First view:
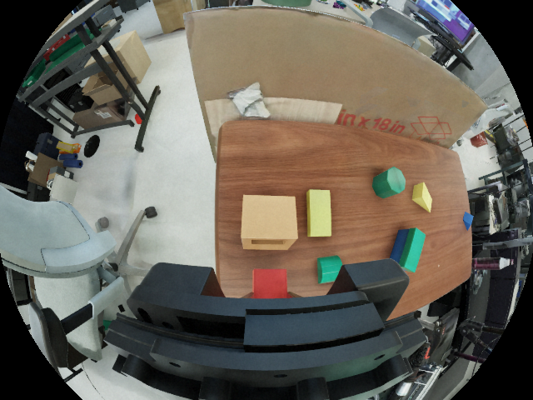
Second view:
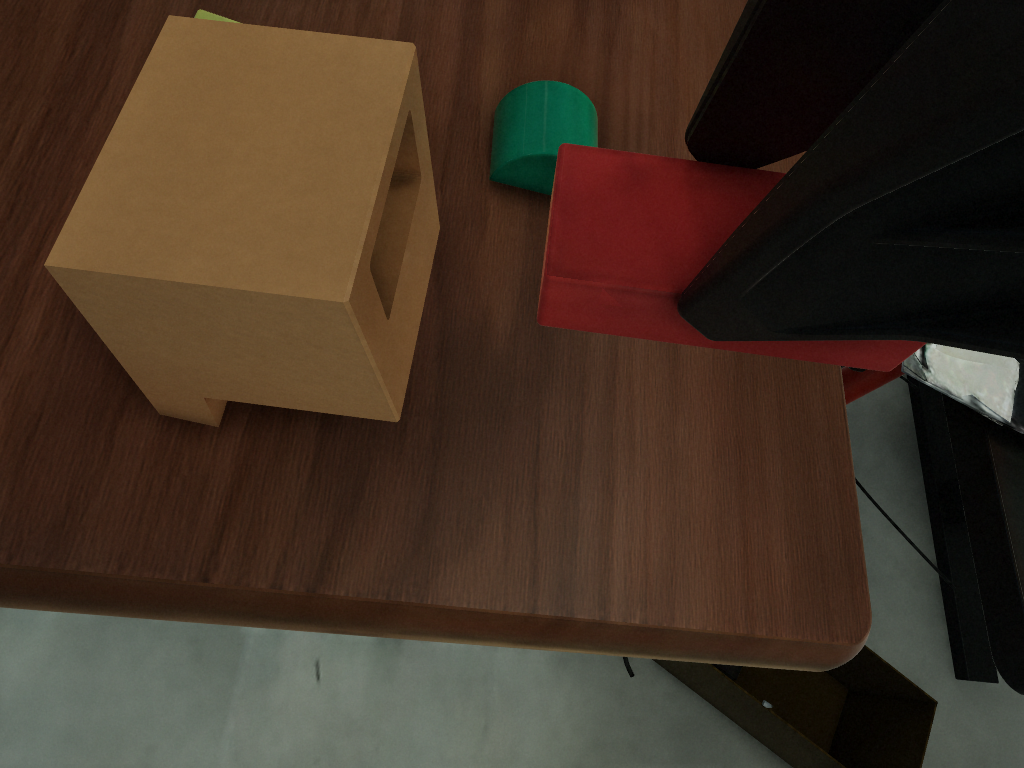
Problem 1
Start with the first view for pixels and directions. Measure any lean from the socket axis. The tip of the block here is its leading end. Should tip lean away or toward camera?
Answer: away

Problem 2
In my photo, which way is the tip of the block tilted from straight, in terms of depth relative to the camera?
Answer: Toward the camera
